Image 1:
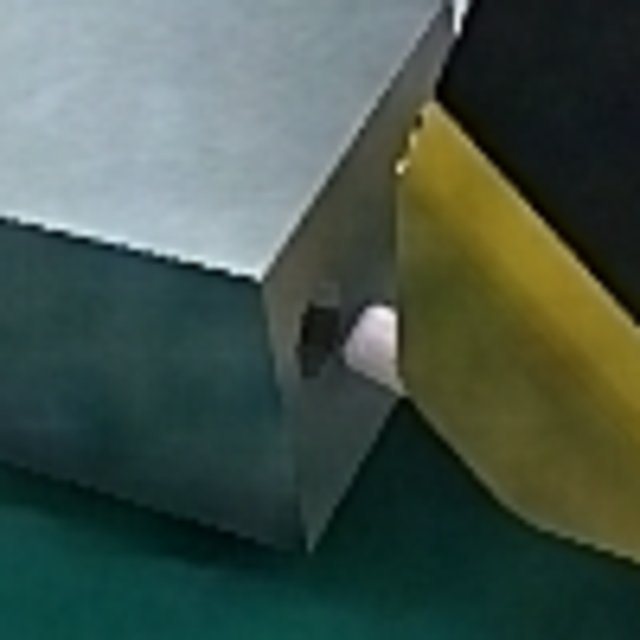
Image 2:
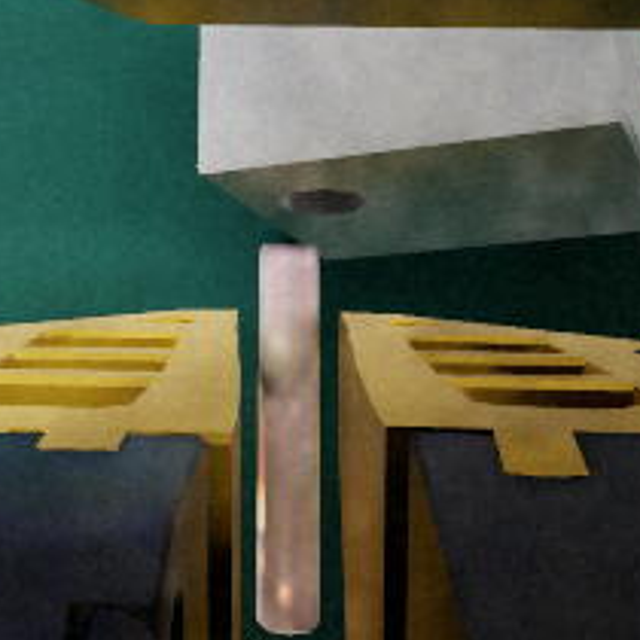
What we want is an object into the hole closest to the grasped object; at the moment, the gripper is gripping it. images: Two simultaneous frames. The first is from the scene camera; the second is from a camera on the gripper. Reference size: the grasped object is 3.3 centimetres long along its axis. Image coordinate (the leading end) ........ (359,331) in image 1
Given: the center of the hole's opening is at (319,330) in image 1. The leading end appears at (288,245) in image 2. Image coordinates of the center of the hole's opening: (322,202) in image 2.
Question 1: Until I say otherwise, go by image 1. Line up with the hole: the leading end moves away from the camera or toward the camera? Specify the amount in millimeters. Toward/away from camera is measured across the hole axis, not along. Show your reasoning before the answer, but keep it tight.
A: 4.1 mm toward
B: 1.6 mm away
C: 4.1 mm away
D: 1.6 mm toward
Image 1: leading end at (359,331), hole at (319,330)
Image 2: leading end at (288,245), hole at (322,202)
Let g be the gap along the axis, d the offset away from image 1's camera, and s the offset downward in image 1
s ≈ -0.6 mm
In image 1 it looks 3.0 mm out along the axis: 0.93 g + 0.36 d = 3.0
In image 2 it looks -3.3 mm across the axis (right is positive): 0.87 d - 0.49 s = -3.3
Solving: g = 4.8 mm, d = -4.1 mm
Final answer: C
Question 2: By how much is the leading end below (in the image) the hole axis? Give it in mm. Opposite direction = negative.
-0.6
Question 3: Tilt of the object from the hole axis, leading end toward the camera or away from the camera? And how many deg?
6 degrees toward
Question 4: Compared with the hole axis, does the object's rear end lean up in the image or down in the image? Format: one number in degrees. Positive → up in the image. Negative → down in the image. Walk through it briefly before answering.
Leading end at (359,331)
10 mm back along its center line: (470,391)
If it were straight, that would be at (478,361)
The difference has a component of 30.5 px down in the image
At about 13.06 px/mm, that's 30.5 / 13.06 = 2.3 mm
Its rear end leans asin(2.3 / 10) = 13° that way, so its leading end points up in the image
Final answer: -13
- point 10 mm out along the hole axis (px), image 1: (433,358)
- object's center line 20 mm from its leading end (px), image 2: (288,470)
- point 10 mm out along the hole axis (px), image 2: (325,305)
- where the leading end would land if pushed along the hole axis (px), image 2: (288,195)
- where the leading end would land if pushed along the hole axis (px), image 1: (303,317)
